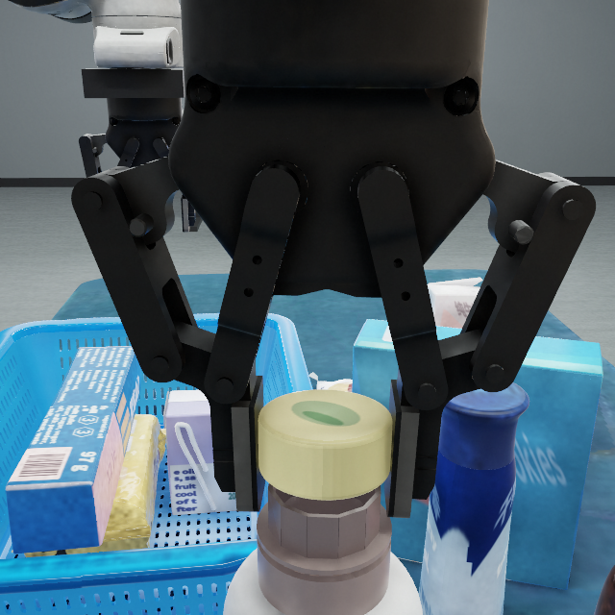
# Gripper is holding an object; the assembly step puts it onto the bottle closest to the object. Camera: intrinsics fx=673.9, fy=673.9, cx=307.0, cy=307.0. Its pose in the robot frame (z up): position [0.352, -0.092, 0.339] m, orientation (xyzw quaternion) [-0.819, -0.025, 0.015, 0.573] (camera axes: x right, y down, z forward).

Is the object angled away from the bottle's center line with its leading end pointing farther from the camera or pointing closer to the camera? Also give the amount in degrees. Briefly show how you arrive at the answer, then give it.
Leading end at (324, 467)
10 mm back along its center line: (324, 437)
If it were straight, that would be at (324, 438)
The difference has a component of 1.5 px farther from the camera
At about 1.74 px/mm, that's 1.5 / 1.74 = 0.9 mm
Its rear end leans asin(0.9 / 10) = 5° that way, so its leading end points closer to the camera
=> 5 degrees closer
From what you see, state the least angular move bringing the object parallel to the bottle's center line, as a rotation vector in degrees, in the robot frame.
[5, 0, 0]
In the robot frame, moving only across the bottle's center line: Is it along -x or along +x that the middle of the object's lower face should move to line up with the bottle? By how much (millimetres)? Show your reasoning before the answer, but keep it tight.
Move right ≈ 0.1 mm, along [1.00, 0.03, 0.00]
Move farther from the camera ≈ -4.2 mm, along [-0.03, 1.00, 0.00]
x: 0.1 × 1.0 + -4.2 × -0.03 = 0.2 mm
=> 0.2 mm +x
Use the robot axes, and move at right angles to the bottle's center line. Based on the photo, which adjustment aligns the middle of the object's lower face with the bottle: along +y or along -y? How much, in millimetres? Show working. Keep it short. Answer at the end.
Move right ≈ 0.1 mm, along [1.00, 0.03, 0.00]
Move farther from the camera ≈ -4.2 mm, along [-0.03, 1.00, 0.00]
y: 0.1 × 0.03 + -4.2 × 1.0 = -4.2 mm
=> 4.2 mm -y
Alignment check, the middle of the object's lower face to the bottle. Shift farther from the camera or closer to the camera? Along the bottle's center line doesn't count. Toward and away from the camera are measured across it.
Closer
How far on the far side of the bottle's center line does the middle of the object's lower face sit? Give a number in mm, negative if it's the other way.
4.2
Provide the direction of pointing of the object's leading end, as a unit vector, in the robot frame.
[0.00, -0.09, -1.00]
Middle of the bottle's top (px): (324, 482)
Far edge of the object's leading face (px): (324, 438)
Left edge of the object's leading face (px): (259, 465)
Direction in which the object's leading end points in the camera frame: [-0.01, 0.97, 0.26]
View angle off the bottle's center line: 55 degrees
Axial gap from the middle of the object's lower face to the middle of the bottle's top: 2.5 mm
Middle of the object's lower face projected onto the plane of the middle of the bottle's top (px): (324, 474)
